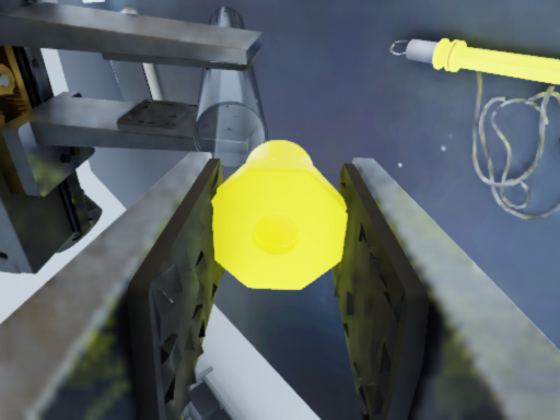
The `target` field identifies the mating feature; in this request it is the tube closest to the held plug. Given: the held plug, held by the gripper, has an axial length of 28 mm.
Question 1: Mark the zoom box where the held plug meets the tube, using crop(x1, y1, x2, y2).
crop(100, 30, 400, 330)
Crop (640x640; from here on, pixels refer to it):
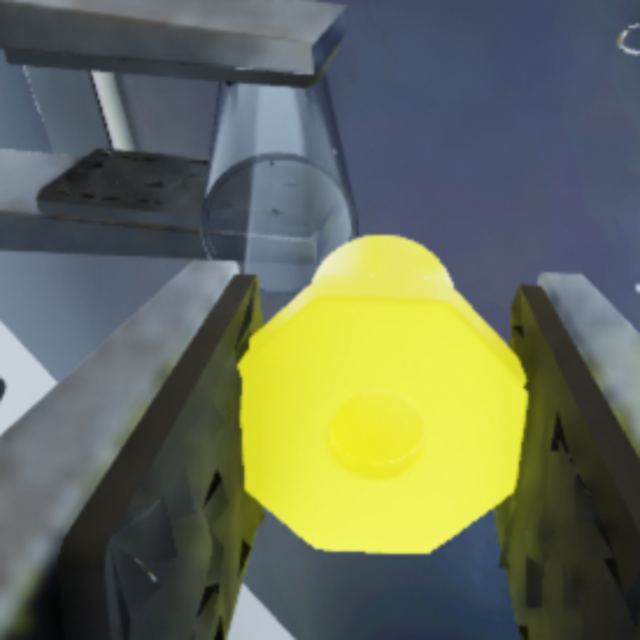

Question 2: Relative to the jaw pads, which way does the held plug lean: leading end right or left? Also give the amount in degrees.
0°

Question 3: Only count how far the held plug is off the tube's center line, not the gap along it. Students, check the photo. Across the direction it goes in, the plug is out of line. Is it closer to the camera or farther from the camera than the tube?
Farther

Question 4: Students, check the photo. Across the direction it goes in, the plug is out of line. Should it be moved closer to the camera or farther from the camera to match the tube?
Closer

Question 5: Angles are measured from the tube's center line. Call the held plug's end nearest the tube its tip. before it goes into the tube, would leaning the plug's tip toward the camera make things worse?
no

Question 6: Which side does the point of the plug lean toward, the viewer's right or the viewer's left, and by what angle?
The viewer's right, 7°

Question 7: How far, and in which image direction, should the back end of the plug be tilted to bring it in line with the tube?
7° to the right

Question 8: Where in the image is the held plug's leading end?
(382, 305)

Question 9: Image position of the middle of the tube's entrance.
(280, 230)

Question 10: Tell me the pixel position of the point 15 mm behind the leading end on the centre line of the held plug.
(379, 363)

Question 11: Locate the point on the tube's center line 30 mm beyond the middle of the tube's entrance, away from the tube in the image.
(286, 370)

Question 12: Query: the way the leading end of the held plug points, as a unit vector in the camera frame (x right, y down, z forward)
[0.01, -0.45, 0.89]

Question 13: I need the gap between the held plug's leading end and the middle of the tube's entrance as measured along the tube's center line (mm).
14.6

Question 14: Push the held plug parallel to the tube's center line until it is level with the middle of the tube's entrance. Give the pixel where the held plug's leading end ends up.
(368, 245)

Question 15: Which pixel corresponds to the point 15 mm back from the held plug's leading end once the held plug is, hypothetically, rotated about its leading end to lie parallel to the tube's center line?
(400, 384)

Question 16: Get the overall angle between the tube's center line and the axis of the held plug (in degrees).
11
